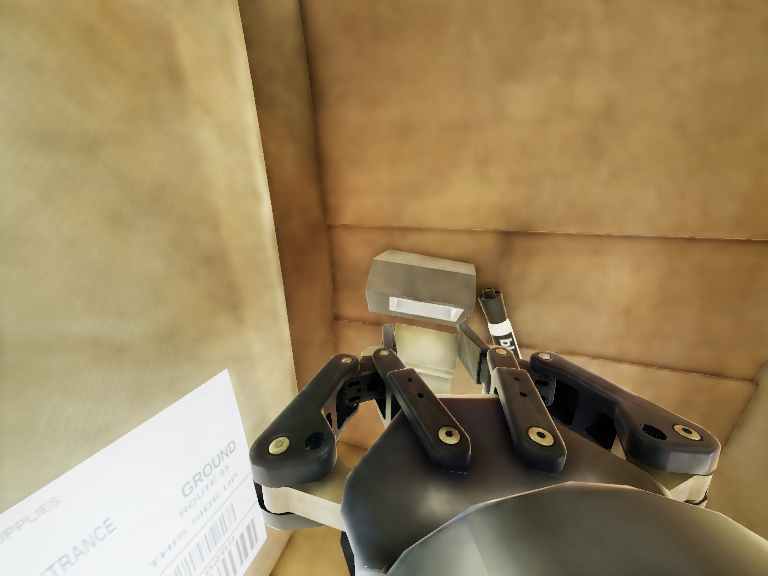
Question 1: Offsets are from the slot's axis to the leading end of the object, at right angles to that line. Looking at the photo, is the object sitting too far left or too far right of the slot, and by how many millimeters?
Too far right, 3 mm
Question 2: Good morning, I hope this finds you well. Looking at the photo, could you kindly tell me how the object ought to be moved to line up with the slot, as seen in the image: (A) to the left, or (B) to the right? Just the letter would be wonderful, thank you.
A
